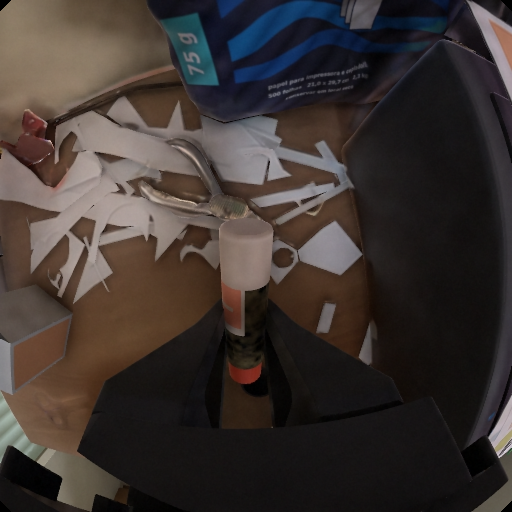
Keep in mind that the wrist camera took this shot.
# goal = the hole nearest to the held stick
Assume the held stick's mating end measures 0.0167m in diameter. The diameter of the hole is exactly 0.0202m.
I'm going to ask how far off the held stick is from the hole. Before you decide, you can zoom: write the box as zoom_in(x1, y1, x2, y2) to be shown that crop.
zoom_in(160, 280, 320, 440)
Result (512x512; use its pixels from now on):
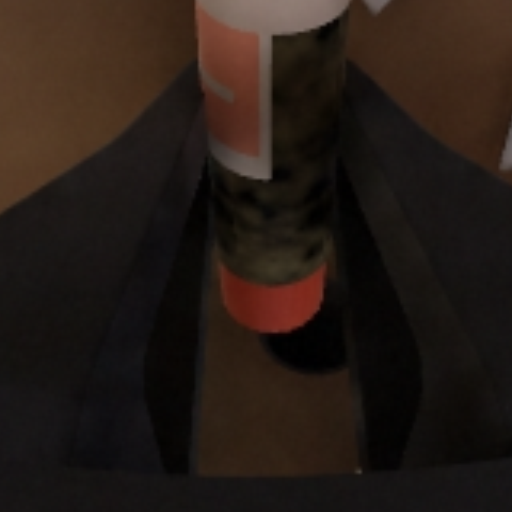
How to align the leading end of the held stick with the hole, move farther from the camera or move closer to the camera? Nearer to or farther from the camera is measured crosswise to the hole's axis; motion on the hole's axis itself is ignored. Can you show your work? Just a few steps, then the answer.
Leading end at (272, 293), hole at (315, 324)
Gap along the axis ≈ 21.8 mm
Pushed straight in, it lands at (272, 349)
Its miss has a component of 26.8 px closer to the camera
Scale that way ≈ 4.46 px/mm
Offset = 26.8 / 4.46 = 6.0 mm
So: farther
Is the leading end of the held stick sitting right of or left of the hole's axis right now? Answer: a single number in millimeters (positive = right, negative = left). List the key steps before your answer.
Leading end at (272, 293), hole at (315, 324)
Gap along the axis ≈ 21.8 mm
Pushed straight in, it lands at (272, 349)
Its miss has a component of 41.4 px left
Scale that way ≈ 5.25 px/mm
Offset = 41.4 / 5.25 = 7.9 mm
So: -7.9
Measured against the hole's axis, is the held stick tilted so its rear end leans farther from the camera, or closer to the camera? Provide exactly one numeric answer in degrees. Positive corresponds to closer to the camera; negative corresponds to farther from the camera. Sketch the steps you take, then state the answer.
If it were straight, the held stick would be seen about 30° from end-on
It's seen about 34° from end-on
Its rear end leans 34 - 30 = 4° farther from the camera, so its leading end points closer to the camera
So: -4
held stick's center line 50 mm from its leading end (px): (273, 67)
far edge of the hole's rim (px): (316, 281)
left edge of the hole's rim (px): (262, 322)
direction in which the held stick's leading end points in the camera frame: [-0.03, 0.88, 0.48]
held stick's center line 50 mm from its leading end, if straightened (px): (272, 85)
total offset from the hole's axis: 9.9 mm
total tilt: 4°
